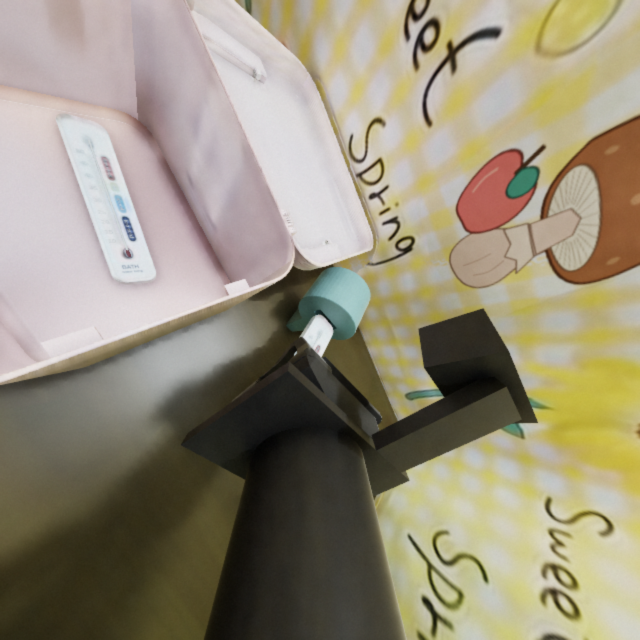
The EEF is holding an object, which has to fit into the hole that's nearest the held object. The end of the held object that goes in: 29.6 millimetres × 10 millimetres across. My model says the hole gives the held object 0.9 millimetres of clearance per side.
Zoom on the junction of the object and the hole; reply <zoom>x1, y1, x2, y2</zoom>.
<zoom>260, 280, 360, 380</zoom>
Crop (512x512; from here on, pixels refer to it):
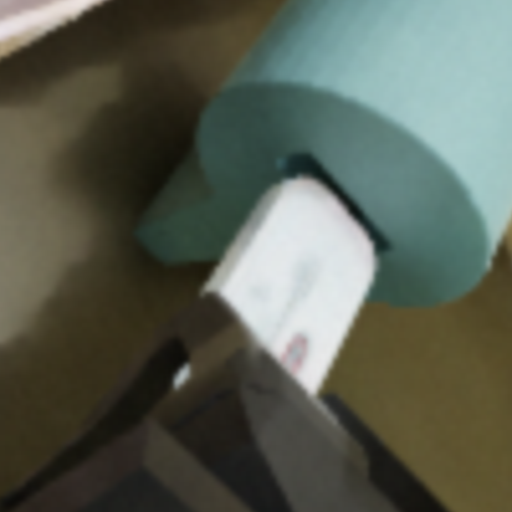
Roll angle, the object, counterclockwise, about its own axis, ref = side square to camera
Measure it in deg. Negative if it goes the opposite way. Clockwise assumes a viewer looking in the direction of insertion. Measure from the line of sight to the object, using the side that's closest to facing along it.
-28
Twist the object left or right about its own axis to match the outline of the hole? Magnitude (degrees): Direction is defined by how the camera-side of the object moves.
Right, 2°
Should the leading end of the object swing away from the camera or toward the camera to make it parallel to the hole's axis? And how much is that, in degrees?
Toward, 5°
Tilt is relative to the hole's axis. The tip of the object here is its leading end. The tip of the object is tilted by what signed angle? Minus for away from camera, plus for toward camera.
-5°
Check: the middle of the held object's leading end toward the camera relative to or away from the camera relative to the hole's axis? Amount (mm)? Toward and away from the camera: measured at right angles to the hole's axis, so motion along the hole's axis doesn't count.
Away, 2.0 mm
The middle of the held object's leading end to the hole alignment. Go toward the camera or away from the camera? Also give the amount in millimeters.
Toward, 2.0 mm
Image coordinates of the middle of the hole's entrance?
[335, 205]
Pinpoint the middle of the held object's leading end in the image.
[331, 212]
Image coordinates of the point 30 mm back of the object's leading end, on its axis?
[273, 315]
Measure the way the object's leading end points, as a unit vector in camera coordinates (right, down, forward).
[0.40, -0.69, 0.60]
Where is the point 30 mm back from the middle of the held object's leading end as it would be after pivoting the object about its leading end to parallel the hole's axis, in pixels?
[267, 318]
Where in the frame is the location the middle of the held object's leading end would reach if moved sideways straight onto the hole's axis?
[333, 207]
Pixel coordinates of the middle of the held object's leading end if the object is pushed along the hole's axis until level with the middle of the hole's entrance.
[333, 209]
